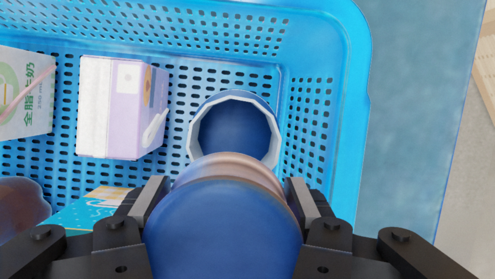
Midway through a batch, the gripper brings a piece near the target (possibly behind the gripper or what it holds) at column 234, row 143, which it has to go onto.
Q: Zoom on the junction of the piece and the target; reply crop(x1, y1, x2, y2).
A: crop(80, 9, 350, 279)
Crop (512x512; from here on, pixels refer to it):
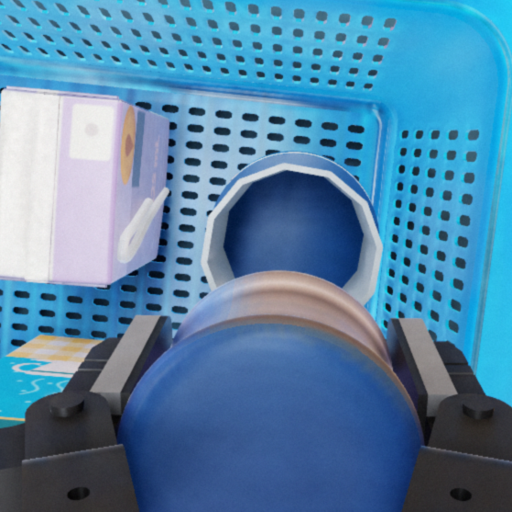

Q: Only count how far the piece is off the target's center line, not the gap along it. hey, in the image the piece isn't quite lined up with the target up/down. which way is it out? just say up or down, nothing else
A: down

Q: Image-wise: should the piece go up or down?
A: Up

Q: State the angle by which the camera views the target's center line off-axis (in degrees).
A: 6

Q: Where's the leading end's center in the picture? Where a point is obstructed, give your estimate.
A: [279, 381]

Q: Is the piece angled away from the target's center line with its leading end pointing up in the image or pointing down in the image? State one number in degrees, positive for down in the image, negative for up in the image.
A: -6

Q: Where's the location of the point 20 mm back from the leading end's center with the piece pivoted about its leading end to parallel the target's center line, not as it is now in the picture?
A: [276, 411]

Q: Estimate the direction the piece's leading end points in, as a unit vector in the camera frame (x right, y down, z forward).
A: [-0.01, -0.21, 0.98]

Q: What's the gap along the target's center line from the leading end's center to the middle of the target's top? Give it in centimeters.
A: Hard to tell when looking along the axis: roughly 1.10 to 2.80 cm. A look from the side would help.

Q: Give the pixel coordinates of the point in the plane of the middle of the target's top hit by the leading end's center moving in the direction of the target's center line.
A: [281, 362]

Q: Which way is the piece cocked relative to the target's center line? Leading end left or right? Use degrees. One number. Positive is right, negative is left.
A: 1

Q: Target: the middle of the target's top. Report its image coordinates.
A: [292, 254]

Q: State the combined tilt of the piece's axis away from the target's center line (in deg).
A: 6
